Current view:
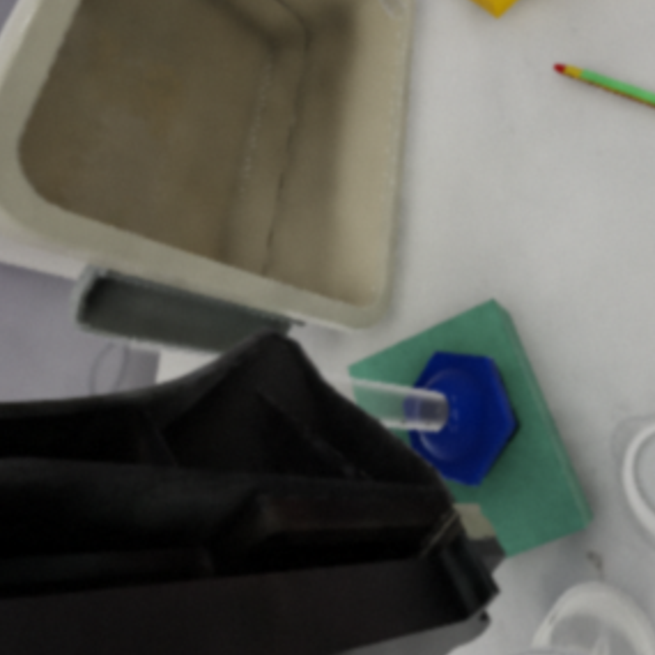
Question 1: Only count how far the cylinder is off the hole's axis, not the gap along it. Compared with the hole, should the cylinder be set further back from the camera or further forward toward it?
Further back

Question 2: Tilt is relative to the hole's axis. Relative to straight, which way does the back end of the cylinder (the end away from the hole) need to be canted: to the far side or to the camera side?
Camera side

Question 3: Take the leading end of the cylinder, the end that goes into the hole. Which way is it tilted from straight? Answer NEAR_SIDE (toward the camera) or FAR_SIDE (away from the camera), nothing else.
NEAR_SIDE
